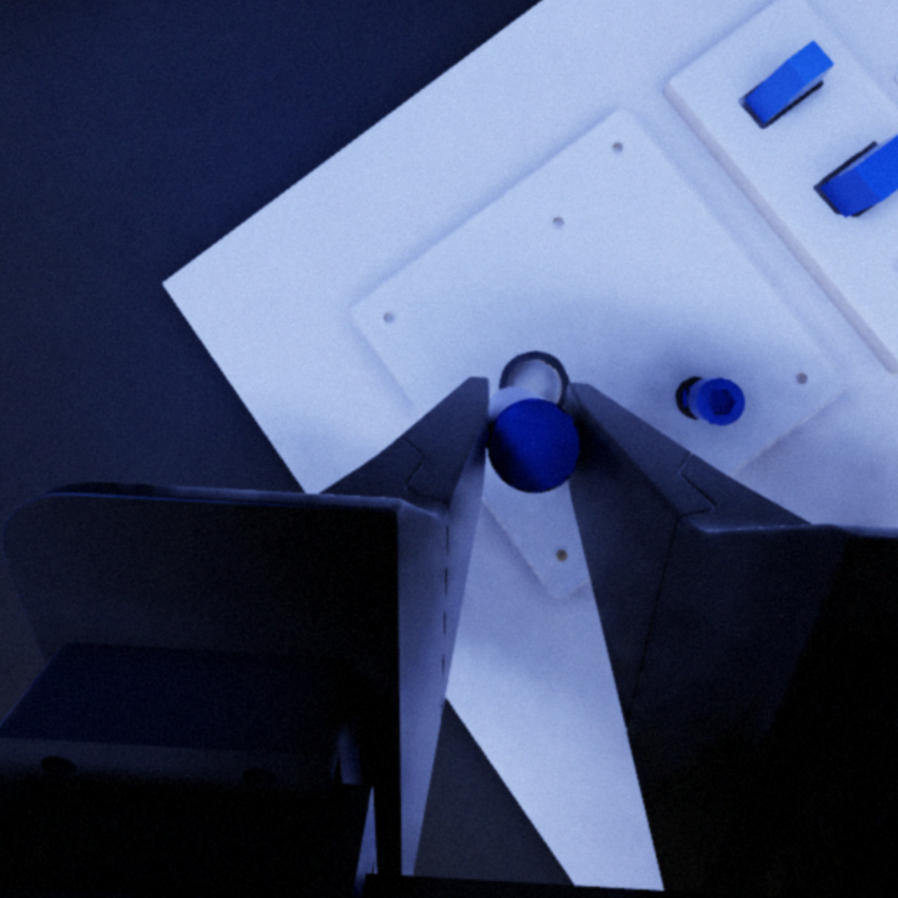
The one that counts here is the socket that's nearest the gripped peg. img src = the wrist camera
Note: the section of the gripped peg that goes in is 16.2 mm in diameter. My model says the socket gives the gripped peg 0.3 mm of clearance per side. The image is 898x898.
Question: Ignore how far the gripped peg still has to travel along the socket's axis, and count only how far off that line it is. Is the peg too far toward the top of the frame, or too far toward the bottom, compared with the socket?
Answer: Too far toward the bottom
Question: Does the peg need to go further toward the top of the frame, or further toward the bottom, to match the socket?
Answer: Further toward the top
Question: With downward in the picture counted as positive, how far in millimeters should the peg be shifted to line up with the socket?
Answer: -7.2 mm
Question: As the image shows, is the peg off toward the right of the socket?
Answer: No
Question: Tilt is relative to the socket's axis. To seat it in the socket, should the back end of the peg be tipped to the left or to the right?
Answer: left
